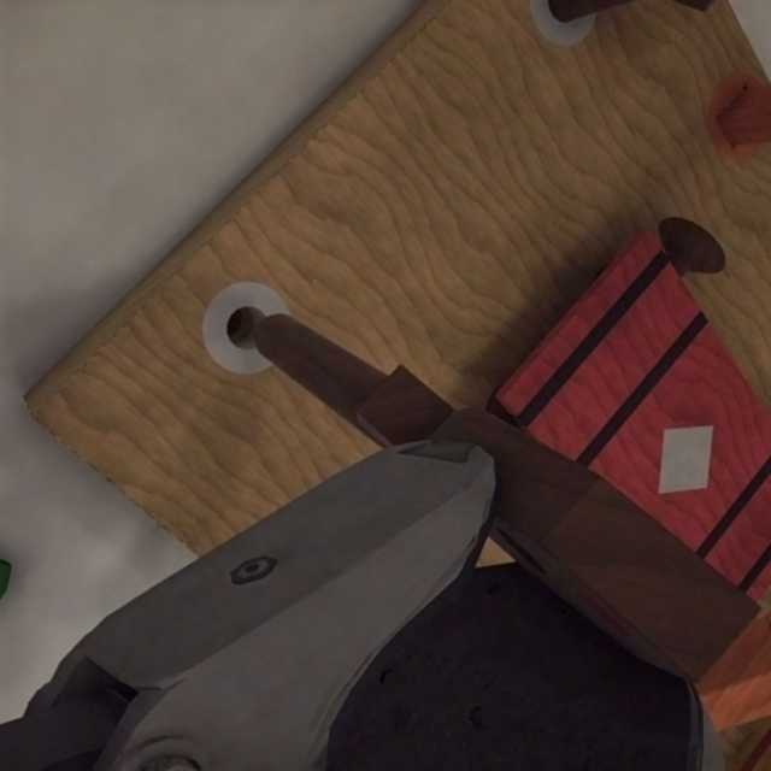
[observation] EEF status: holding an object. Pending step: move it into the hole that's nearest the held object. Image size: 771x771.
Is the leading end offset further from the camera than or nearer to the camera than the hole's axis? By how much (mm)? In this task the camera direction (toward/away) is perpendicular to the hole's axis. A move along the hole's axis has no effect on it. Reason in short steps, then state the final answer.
Leading end at (272, 333), hole at (247, 328)
Gap along the axis ≈ 28.0 mm
Pushed straight in, it lands at (236, 320)
Its miss has a component of 13.1 px nearer to the camera
Scale that way ≈ 3.73 px/mm
Offset = 13.1 / 3.73 = 3.5 mm
So: 3.5 mm nearer

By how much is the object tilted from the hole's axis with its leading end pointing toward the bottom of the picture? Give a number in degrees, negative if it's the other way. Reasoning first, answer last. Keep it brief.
Leading end at (272, 333)
50 mm back along its center line: (360, 393)
If it were straight, that would be at (363, 365)
The difference has a component of 27.6 px toward the bottom of the picture
At about 5.52 px/mm, that's 27.6 / 5.52 = 5.0 mm
Its rear end leans asin(5.0 / 50) = 6° that way, so its leading end points toward the top of the picture
So: -6

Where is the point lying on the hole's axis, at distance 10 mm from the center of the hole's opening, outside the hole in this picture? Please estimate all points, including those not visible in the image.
(260, 332)

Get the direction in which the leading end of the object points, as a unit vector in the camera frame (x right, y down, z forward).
[-0.43, -0.27, 0.86]

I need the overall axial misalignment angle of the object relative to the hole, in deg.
6
